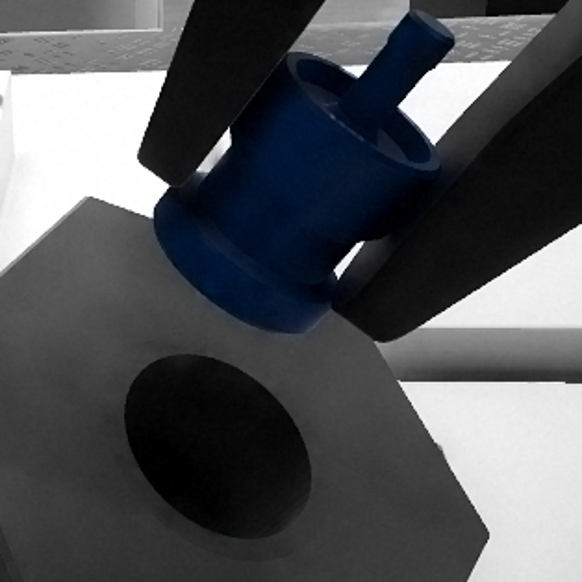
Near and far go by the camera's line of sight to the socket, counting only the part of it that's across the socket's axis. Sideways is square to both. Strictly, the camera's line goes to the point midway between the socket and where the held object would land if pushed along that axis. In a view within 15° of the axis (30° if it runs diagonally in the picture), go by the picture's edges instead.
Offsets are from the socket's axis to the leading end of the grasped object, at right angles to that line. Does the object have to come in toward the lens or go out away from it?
in
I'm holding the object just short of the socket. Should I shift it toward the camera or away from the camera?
I should shift it toward the camera.
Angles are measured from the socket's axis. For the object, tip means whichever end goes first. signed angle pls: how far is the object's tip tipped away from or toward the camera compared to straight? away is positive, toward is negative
-17°
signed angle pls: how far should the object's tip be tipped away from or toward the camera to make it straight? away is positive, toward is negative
+17°
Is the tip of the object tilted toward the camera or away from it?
toward
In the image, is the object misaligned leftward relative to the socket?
Yes
